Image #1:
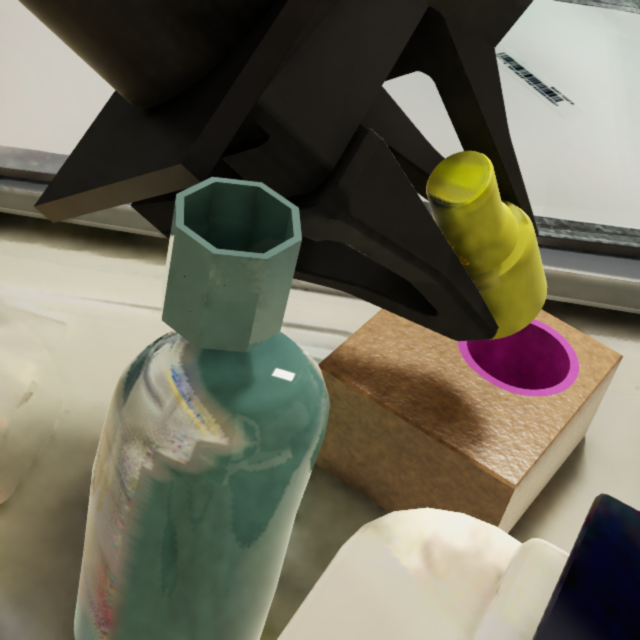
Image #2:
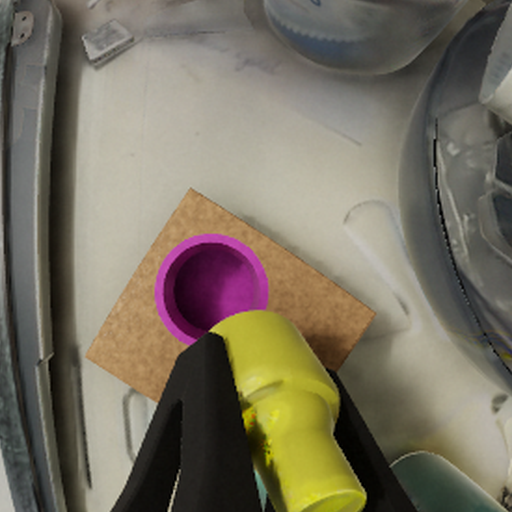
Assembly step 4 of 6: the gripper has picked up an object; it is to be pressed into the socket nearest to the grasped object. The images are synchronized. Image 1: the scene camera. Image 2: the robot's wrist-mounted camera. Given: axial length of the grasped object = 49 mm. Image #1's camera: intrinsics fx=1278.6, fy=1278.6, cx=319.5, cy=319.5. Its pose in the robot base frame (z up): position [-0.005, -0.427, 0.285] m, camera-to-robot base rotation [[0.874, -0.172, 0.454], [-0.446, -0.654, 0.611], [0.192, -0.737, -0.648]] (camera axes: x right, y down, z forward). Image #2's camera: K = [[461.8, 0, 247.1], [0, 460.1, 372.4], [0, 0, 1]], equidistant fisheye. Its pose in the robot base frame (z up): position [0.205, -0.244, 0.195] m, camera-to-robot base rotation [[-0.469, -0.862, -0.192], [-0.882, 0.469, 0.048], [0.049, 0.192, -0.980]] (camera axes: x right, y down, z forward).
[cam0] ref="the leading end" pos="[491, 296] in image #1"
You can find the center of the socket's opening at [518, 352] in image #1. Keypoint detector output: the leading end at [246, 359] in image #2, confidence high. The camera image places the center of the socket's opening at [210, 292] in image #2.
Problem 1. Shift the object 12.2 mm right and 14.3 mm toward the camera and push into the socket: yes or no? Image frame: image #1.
No. That move goes the wrong way. Tilt the object's rear end 19° right and 23° away from the camera, pivoting on its leading end. Shift the object 12.2 mm right and 14.3 mm away from the camera. Then guide it straight in.
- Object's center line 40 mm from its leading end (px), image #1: [464, 200]
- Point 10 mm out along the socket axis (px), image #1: [529, 326]
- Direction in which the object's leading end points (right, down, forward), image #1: [0.26, 0.55, 0.80]
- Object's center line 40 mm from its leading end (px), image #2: [308, 481]
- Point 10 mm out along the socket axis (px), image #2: [209, 292]
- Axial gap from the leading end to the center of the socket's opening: 25.8 mm
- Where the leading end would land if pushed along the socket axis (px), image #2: [242, 345]
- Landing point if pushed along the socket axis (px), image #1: [465, 366]

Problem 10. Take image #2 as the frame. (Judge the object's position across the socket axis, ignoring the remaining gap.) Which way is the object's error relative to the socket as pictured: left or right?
Right

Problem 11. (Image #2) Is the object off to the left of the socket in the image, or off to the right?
It's off to the right.

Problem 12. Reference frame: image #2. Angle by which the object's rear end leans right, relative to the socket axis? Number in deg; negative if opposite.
14

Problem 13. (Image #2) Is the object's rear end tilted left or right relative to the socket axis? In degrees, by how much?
Right, 14°
